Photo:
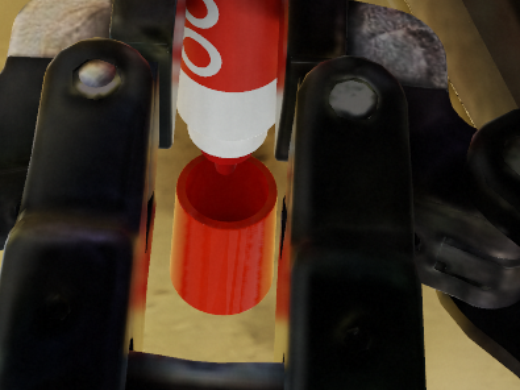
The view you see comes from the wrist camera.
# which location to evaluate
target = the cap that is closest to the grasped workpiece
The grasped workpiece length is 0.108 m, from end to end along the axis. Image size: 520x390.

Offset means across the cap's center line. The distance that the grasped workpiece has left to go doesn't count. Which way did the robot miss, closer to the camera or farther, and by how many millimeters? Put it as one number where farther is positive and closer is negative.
+2.0 mm
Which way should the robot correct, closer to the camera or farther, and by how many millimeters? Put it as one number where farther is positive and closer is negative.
-2.0 mm
